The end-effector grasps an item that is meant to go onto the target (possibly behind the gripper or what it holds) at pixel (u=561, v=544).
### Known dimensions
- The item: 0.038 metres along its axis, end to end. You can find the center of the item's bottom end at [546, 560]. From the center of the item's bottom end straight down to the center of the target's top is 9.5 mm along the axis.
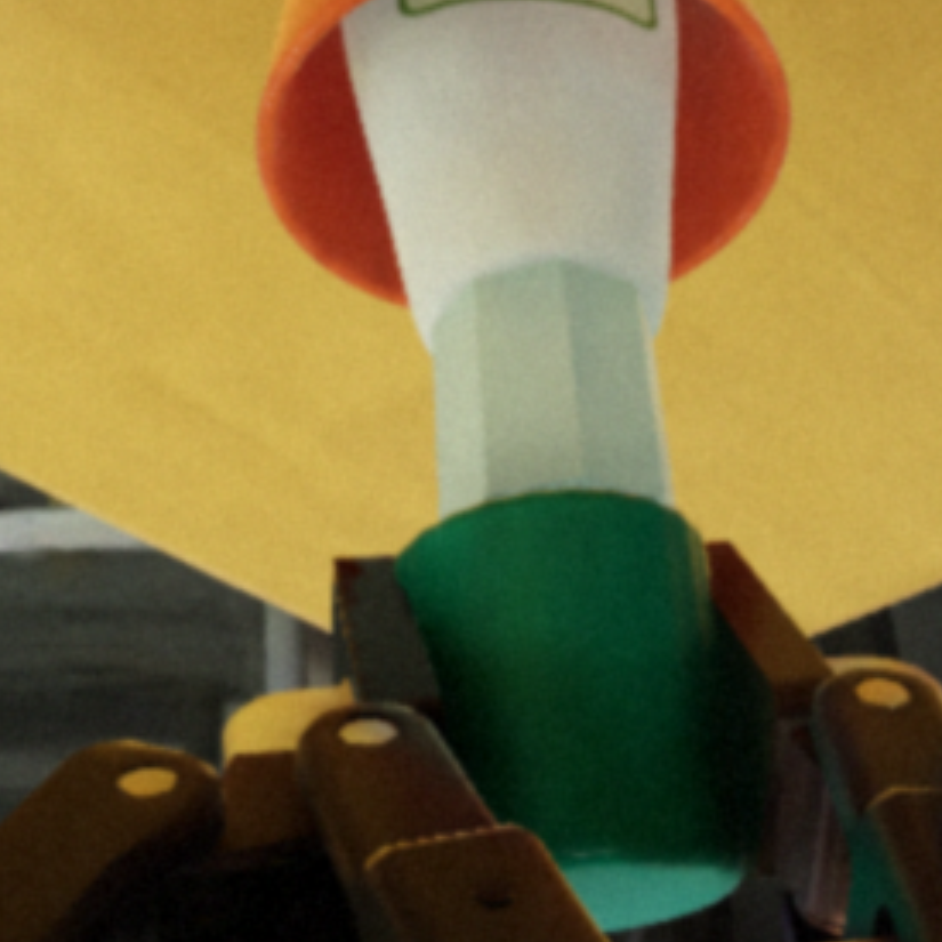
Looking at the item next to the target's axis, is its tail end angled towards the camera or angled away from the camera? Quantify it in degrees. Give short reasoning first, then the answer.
If it were straight, the item would be seen about 60° from end-on
It's seen about 64° from end-on
Its tail end leans 64 - 60 = 4° away from the camera, so its leading end points towards the camera
Final answer: 4° away

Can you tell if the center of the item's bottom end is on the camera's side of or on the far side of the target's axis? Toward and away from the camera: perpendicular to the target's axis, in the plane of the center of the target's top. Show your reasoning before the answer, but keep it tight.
Leading end at [546, 560], target at [561, 544]
Gap along the axis ≈ 9.5 mm
Pushed straight on, it lands at [540, 486]
Its miss has a component of 59.9 px towards the camera
Scale that way ≈ 4.49 px/mm
Offset = 59.9 / 4.49 = 13.3 mm
Final answer: camera's side
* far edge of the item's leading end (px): [551, 624]
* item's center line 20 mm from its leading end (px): [564, 733]
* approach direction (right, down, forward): [0.01, -0.81, 0.59]
